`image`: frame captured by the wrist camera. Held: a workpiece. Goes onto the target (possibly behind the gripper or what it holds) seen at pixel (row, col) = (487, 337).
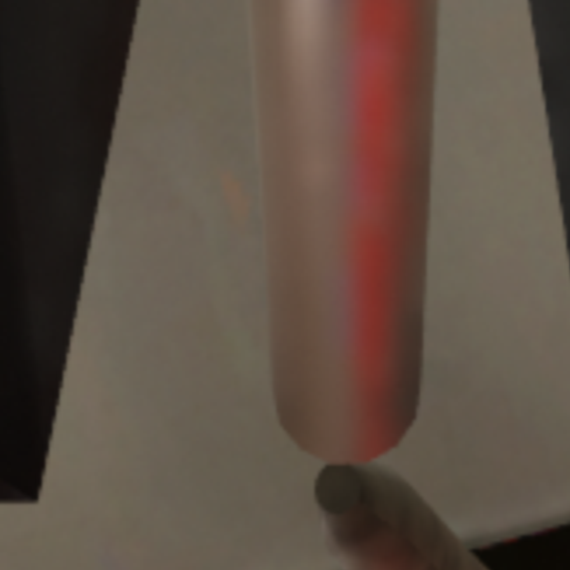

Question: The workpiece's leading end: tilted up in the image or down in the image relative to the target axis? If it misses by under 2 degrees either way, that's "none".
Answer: Down

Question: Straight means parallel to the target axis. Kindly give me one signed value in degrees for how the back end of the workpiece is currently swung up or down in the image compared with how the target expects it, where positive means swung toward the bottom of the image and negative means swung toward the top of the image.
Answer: -11.9°

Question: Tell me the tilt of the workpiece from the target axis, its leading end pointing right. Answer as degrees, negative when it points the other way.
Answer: -12.7

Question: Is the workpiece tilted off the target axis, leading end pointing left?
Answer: Yes

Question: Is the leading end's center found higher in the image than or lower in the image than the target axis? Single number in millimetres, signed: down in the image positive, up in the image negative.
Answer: -5.5

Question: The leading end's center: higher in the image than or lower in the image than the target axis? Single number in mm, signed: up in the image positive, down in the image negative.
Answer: 5.5

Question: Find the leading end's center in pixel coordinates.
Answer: (346, 387)

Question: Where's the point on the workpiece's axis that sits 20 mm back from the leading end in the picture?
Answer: (345, 253)

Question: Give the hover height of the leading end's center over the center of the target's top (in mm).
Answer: 7.8

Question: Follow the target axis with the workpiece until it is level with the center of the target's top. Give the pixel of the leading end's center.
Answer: (367, 412)
